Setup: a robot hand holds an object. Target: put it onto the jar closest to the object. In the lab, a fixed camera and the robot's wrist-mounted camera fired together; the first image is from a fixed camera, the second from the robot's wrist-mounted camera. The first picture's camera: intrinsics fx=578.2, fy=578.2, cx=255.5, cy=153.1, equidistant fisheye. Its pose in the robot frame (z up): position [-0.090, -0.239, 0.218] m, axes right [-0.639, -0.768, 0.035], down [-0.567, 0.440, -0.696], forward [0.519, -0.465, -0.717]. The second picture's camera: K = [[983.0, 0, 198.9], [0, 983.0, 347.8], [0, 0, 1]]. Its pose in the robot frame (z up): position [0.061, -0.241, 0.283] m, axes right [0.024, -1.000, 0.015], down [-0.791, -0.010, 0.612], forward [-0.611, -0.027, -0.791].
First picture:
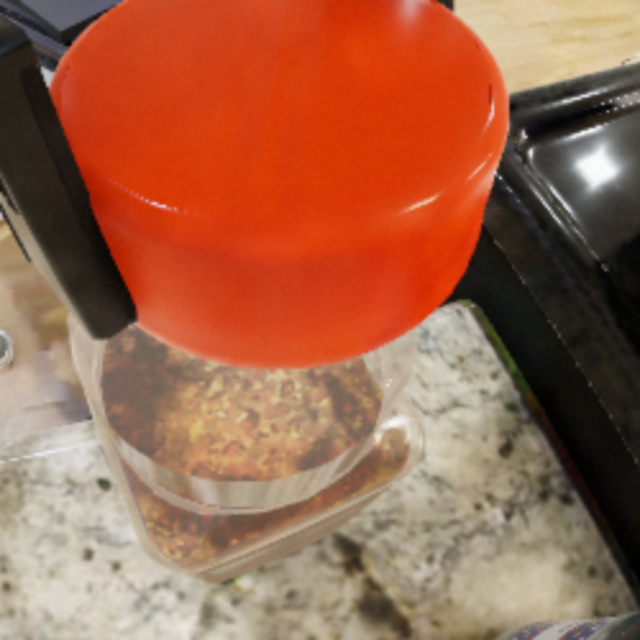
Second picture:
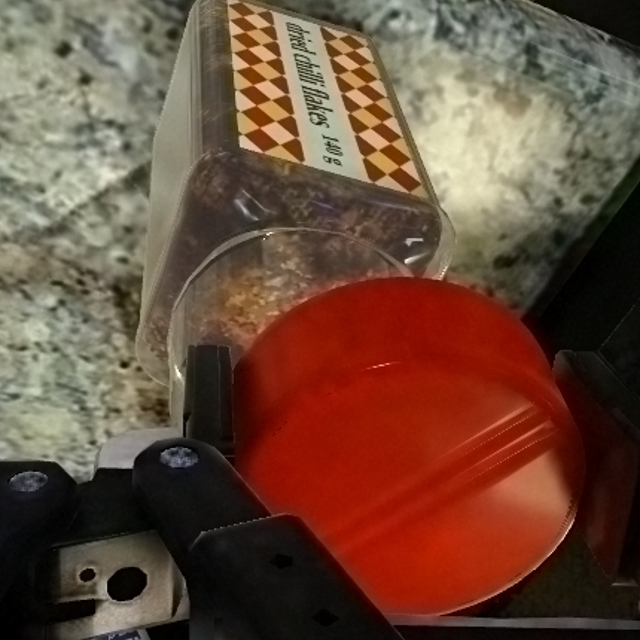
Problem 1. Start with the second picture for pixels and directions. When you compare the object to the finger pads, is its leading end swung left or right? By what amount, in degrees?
1 deg left
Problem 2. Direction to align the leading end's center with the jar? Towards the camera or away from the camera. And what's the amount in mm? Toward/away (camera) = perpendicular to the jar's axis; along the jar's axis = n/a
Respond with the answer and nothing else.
4 mm away
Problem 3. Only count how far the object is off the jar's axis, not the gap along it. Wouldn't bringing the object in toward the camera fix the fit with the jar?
No
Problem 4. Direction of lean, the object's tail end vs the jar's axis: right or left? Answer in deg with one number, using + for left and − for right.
0
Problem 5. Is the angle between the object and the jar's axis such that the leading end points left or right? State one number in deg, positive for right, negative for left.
0
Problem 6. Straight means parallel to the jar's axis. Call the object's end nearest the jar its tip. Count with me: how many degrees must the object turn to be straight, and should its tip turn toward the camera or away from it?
5 degrees, toward the camera.
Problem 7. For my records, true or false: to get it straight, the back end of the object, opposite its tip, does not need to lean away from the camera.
False
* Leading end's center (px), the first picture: (279, 185)
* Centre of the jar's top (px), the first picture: (243, 306)
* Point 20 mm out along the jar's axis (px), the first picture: (246, 222)
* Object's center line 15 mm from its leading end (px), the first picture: (277, 101)
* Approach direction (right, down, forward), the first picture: [-0.03, 0.70, 0.72]
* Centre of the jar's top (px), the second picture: (305, 407)
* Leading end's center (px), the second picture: (384, 419)
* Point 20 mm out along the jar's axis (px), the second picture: (316, 485)
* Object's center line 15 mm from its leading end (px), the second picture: (398, 476)
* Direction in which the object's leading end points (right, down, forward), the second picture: [0.01, -0.54, 0.84]
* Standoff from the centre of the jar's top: 11 mm
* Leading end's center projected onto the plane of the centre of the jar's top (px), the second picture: (374, 378)
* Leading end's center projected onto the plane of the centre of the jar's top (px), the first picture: (274, 232)
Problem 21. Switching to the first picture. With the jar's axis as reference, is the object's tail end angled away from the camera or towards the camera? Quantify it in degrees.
3 deg away
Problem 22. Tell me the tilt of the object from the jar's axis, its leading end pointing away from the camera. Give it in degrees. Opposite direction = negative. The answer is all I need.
-3
